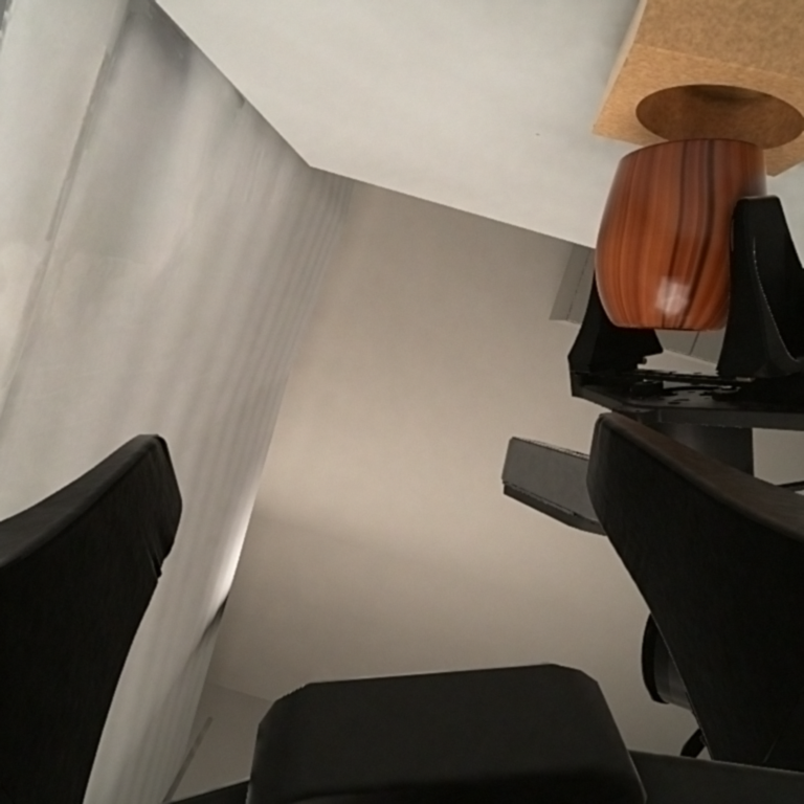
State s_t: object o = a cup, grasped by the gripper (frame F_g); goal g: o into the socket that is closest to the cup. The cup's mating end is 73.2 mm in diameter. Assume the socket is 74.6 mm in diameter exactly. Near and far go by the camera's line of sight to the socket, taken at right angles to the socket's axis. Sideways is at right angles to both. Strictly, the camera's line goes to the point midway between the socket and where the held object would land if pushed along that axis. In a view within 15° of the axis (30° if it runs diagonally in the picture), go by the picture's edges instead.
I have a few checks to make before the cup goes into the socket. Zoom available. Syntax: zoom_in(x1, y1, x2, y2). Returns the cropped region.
zoom_in(374, 0, 804, 430)
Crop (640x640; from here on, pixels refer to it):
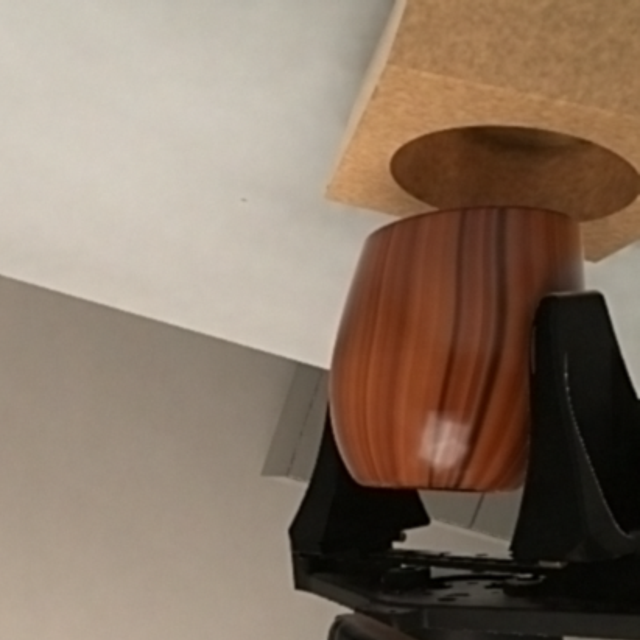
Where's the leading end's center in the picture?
[466, 238]
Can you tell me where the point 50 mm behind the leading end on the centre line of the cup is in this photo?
[446, 393]
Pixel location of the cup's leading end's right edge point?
[580, 232]
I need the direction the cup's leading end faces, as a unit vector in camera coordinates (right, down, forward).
[0.06, -0.99, -0.14]
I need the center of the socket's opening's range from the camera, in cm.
33.0 cm
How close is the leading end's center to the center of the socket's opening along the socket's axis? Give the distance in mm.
21 mm
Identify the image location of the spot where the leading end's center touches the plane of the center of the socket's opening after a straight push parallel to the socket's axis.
[490, 171]
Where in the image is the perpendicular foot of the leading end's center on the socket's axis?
[482, 246]
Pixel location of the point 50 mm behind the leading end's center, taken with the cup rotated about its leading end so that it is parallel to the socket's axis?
[411, 389]
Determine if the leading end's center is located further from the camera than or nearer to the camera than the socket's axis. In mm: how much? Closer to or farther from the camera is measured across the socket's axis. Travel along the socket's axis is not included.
nearer, 5 mm
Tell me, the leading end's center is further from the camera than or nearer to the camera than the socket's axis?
nearer
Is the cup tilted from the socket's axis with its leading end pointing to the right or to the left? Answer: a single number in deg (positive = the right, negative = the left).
-12.5
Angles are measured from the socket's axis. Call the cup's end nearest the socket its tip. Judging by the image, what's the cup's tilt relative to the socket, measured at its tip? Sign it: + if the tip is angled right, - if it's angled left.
-12.5°
